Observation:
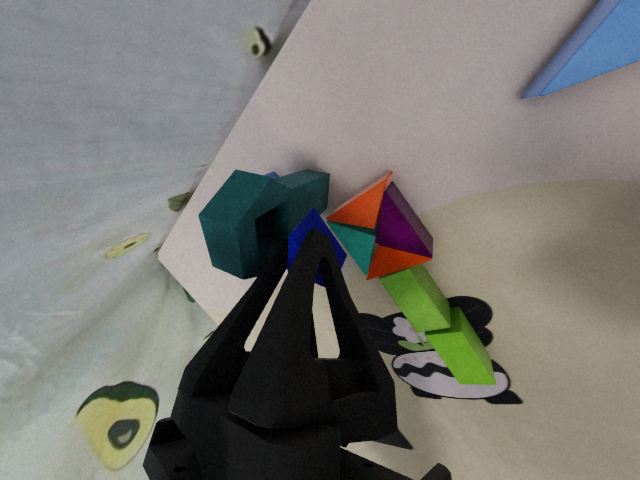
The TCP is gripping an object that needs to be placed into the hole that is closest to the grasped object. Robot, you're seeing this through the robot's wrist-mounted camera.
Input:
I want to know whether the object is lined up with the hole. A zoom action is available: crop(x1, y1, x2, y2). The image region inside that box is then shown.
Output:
crop(210, 160, 360, 310)
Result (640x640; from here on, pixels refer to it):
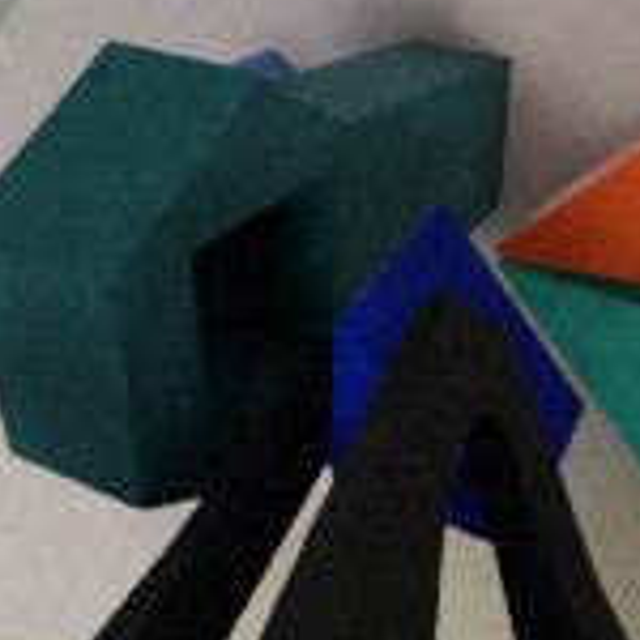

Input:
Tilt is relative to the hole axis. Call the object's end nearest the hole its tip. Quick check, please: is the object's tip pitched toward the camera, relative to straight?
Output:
Yes

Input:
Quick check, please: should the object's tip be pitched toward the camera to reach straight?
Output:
No

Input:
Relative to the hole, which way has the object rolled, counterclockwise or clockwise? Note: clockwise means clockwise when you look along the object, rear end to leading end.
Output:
Counterclockwise

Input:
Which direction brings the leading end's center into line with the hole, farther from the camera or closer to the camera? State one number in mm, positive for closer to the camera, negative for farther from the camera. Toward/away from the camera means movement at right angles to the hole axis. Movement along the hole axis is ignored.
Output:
2
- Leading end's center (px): (383, 337)
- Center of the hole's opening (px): (273, 304)
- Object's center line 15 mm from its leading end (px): (487, 378)
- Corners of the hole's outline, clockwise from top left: (188, 252), (331, 169), (335, 342), (212, 447)
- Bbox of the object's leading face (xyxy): [327, 199, 438, 476]
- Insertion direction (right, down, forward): [-0.90, -0.28, 0.33]
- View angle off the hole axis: 58 deg
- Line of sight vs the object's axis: 73 deg
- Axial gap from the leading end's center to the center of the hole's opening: 16 mm
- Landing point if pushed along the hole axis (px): (283, 305)
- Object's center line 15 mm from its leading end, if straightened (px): (486, 370)
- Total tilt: 8 deg
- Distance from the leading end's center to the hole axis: 2 mm
